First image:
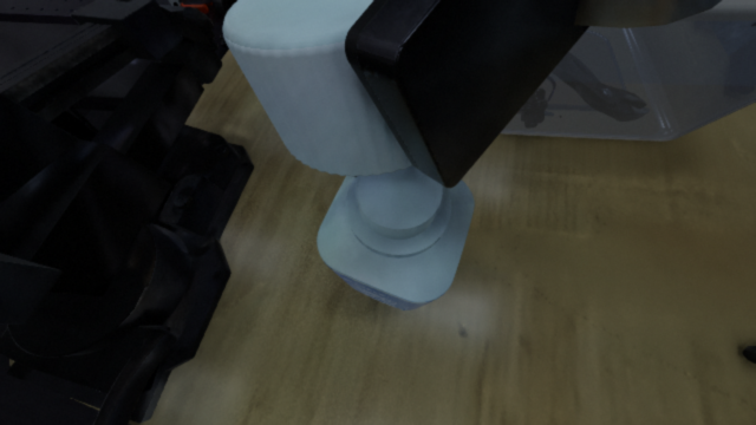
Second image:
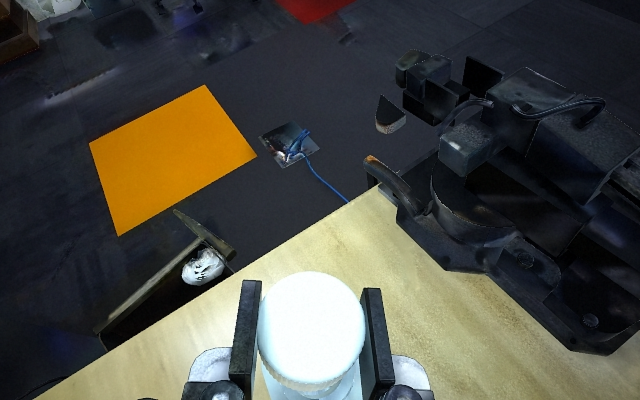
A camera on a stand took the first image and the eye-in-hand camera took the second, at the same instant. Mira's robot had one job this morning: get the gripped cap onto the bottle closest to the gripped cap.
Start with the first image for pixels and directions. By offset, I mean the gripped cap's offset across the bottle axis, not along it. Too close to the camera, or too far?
Too far.

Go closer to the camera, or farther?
Closer.

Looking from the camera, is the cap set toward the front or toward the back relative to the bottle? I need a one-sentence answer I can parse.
It is set toward the back.

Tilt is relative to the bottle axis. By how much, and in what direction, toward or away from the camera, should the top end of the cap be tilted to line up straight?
12° toward the camera

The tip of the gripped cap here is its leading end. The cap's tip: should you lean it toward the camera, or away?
away

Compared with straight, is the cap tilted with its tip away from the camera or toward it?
It's tilted with its tip toward the camera.

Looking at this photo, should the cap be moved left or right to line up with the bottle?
It should be moved right.

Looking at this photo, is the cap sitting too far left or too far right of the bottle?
It's sitting too far left.

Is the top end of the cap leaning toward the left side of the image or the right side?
Left side

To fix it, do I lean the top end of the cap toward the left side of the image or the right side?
Right side
